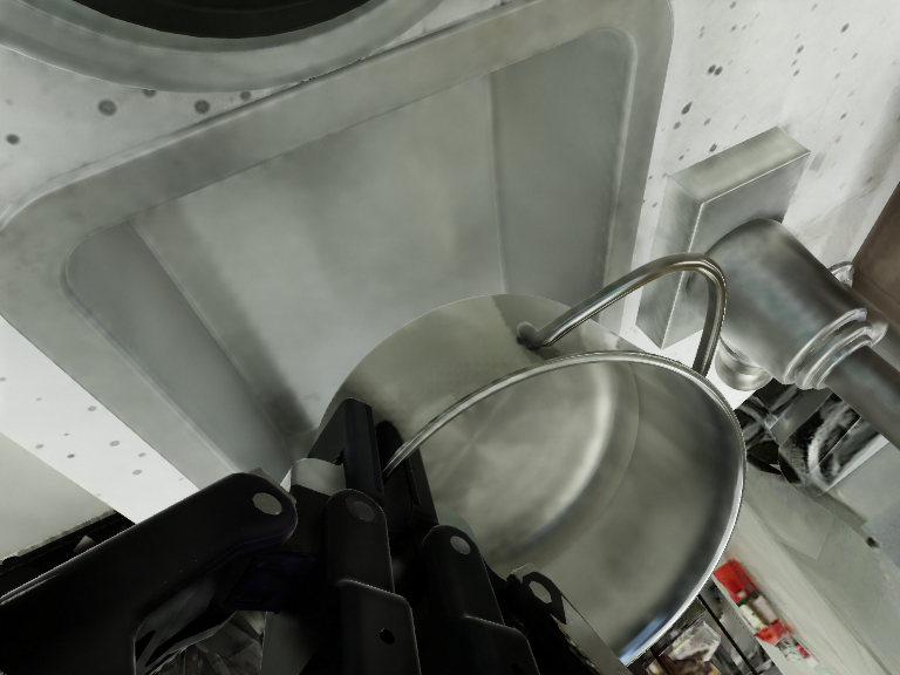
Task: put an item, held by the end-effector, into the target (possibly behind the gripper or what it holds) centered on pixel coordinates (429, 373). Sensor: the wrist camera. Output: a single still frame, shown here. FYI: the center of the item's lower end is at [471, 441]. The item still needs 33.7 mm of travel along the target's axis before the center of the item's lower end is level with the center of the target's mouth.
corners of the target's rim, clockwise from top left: [32, 257], [637, 12], [586, 419], [321, 561]
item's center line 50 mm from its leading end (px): [537, 535]
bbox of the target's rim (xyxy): [32, 12, 637, 561]
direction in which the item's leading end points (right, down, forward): [-0.35, -0.41, 0.84]
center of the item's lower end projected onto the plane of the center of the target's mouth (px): [430, 372]
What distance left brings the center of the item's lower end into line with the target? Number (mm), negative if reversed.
0.5
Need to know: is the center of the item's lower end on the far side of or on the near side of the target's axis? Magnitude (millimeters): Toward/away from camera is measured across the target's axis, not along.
near side, 0.3 mm
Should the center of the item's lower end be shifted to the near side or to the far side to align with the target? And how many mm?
far side, 0.3 mm
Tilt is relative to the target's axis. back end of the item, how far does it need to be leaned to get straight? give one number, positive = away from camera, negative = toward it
+24°
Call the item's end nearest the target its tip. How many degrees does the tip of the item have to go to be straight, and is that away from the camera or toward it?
24°, toward the camera
